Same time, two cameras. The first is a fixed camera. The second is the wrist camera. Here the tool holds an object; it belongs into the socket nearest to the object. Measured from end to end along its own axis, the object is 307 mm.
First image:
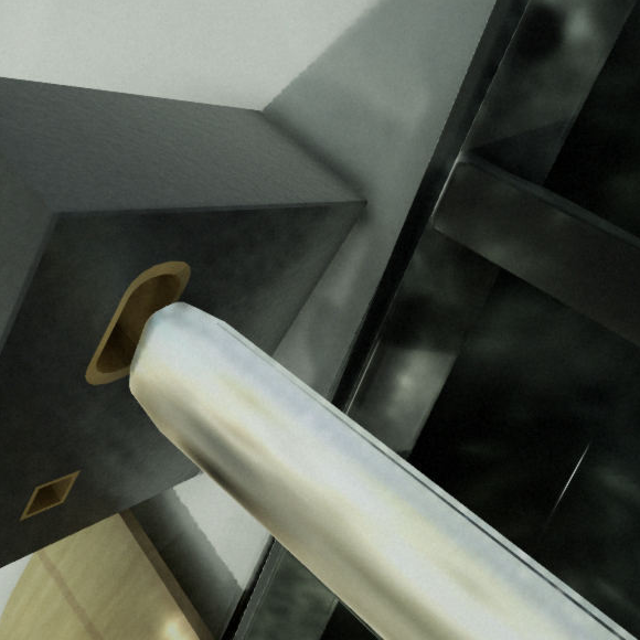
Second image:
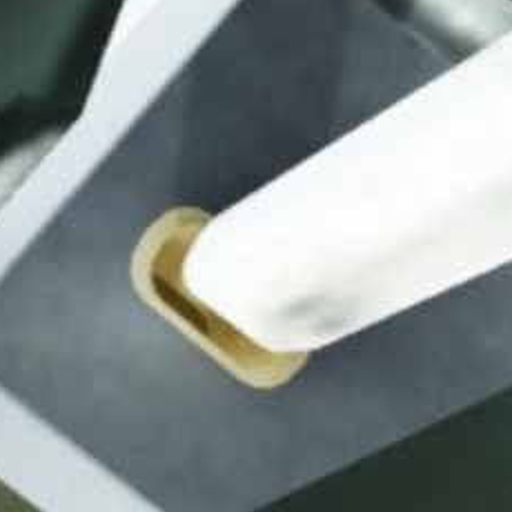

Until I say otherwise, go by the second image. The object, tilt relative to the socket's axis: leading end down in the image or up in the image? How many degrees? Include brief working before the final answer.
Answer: Leading end at [240, 297]
50 mm back along its center line: [419, 199]
If it were straight, that would be at [456, 267]
The difference has a component of 72.3 px up in the image
At about 9.75 px/mm, that's 72.3 / 9.75 = 7.4 mm
Its back end leans asin(7.4 / 50) = 9° that way, so its leading end points down in the image
Answer: 9° down

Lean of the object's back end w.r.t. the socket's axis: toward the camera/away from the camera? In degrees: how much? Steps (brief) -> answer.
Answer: Leading end at [240, 297]
50 mm back along its center line: [419, 199]
If it were straight, that would be at [456, 267]
The difference has a component of 26.7 px toward the camera
At about 8.68 px/mm, that's 26.7 / 8.68 = 3.1 mm
Its back end leans asin(3.1 / 50) = 4° that way, so its leading end points away from the camera
Answer: 4° toward

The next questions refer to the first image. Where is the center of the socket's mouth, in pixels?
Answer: [138, 324]

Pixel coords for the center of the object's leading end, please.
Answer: [150, 341]

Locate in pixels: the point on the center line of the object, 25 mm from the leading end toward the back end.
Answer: [269, 440]

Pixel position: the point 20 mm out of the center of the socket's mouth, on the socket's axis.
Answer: [215, 417]

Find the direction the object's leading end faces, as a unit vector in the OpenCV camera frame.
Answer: [-0.75, -0.47, 0.46]

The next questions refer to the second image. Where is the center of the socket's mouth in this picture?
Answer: [227, 297]

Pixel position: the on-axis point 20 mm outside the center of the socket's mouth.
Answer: [304, 286]

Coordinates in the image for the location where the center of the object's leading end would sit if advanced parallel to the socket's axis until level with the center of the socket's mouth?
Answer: [227, 299]

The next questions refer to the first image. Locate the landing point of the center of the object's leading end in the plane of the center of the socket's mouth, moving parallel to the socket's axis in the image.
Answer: [137, 325]
